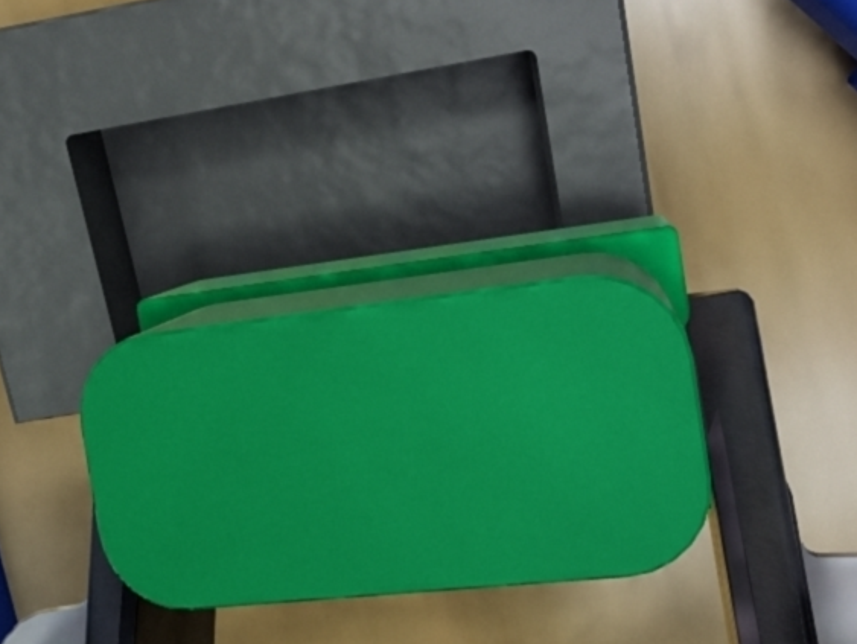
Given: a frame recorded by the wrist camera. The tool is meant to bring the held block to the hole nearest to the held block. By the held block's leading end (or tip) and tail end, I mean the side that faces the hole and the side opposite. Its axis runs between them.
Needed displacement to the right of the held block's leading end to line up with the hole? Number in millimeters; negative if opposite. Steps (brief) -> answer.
Leading end at (436, 366), hole at (318, 211)
Gap along the axis ≈ 8.3 mm
Pushed straight in, it lands at (437, 345)
Its miss has a component of 148.6 px to the right
Scale that way ≈ 7.27 px/mm
Offset = 148.6 / 7.27 = 20.4 mm
=> -20.4
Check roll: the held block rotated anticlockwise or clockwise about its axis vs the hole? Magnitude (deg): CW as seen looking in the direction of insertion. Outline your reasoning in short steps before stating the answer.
Across its leading end, its midline runs from (211, 393) to (683, 336)
Matched to the hole, that would run from (211, 395) to (682, 334)
So it's rolled about 0°
=> 0 degrees
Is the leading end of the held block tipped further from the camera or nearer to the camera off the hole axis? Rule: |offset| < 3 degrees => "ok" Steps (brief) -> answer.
If it were straight, the held block would be seen about 20° from end-on
It's seen about 14° from end-on
Its tail end leans 20 - 14 = 6° nearer to the camera, so its leading end points further from the camera
=> Further
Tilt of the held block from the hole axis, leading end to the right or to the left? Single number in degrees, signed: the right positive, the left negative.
+9
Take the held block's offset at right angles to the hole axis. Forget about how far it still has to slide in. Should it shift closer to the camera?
Yes
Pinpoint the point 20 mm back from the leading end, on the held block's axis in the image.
(410, 402)
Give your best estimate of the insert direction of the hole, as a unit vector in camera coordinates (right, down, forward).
[0.07, -0.21, 0.97]
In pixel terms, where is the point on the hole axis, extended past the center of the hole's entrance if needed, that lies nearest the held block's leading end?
(309, 225)
